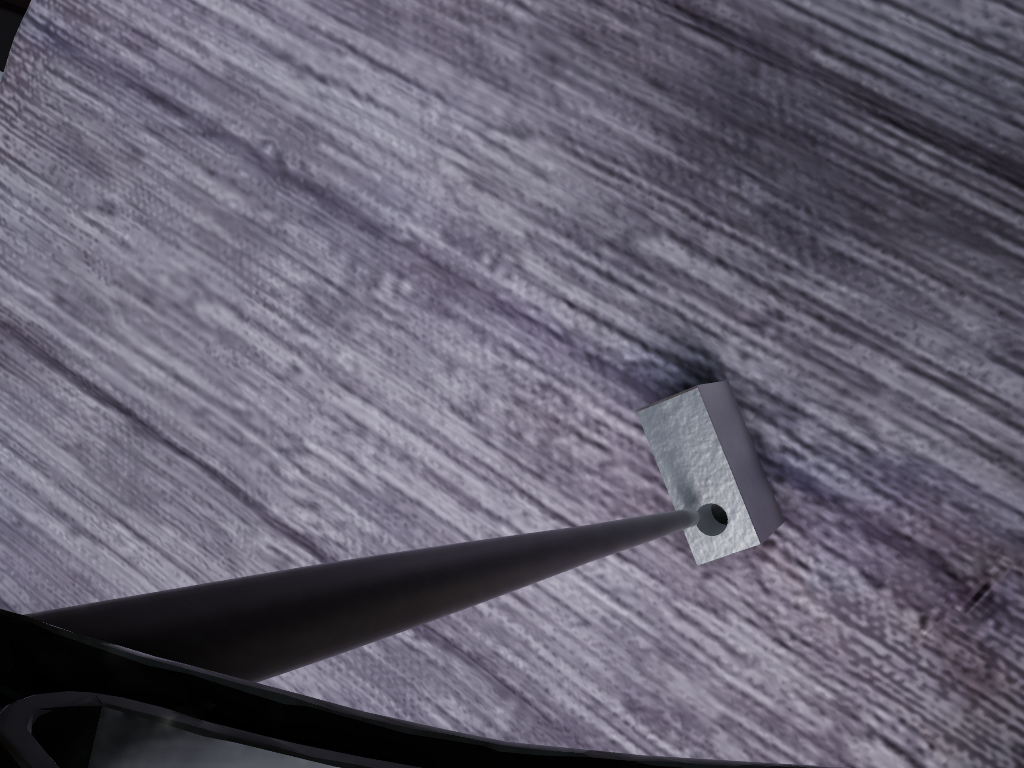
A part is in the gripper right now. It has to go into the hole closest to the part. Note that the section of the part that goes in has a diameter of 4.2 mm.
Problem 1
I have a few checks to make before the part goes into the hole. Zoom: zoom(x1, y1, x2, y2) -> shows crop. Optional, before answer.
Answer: zoom(640, 460, 750, 570)
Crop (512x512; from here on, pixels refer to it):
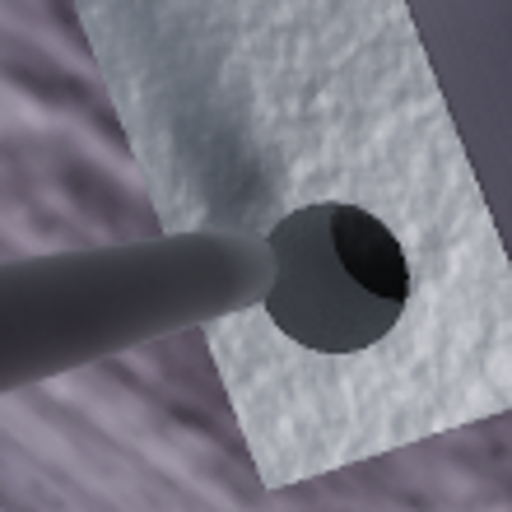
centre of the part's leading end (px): (240, 265)
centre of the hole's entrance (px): (332, 277)
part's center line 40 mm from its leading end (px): (3, 325)
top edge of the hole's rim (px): (333, 201)

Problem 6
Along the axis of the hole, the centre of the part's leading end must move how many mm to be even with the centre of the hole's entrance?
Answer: Can't tell exactly from nearly end-on: probably 0 to 26 mm. A look from the side would help.
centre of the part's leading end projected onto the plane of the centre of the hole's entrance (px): (264, 250)
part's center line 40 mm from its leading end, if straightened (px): (7, 412)

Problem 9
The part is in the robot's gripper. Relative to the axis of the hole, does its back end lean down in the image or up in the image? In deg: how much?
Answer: up, 4.8 degrees

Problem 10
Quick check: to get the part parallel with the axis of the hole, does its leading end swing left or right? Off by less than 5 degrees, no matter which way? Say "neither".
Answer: neither

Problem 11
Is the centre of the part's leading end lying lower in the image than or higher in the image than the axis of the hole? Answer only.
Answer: higher

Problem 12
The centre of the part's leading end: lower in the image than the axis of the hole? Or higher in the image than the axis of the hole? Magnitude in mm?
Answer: higher, 1.1 mm
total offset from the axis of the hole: 3.4 mm
